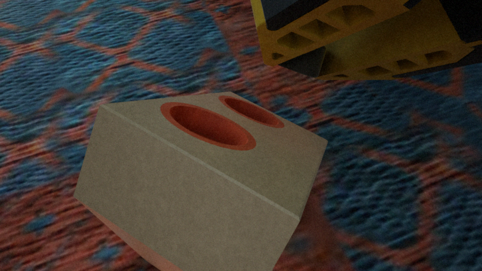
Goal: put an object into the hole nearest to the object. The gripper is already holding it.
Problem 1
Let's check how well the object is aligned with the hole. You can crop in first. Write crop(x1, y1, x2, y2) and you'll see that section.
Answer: crop(180, 0, 340, 160)
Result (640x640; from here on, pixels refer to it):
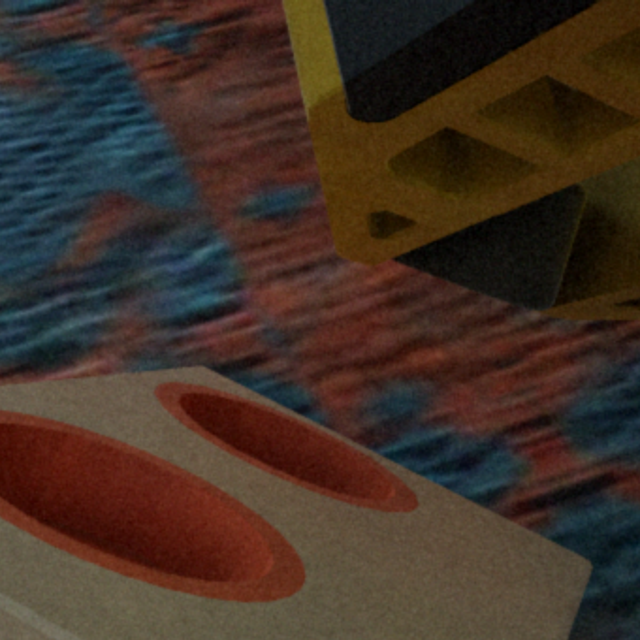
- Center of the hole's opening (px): (287, 444)
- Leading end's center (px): (441, 273)
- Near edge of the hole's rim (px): (273, 468)
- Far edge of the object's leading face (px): (440, 268)
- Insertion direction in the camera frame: [-0.39, 0.87, 0.29]
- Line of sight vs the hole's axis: 78°
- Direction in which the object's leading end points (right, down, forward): [-0.33, 0.90, 0.29]
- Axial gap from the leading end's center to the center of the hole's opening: 23.9 mm
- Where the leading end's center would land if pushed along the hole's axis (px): (352, 463)
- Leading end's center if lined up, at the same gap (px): (376, 246)
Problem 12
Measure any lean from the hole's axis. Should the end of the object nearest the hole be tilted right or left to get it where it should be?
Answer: left
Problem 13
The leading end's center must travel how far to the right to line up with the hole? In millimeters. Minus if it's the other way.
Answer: -7.7
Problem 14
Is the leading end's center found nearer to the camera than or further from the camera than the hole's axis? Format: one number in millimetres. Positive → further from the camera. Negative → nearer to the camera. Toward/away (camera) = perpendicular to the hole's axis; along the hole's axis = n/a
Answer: 5.2
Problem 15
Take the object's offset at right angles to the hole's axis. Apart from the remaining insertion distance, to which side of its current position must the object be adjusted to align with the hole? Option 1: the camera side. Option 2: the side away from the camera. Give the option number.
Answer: 1
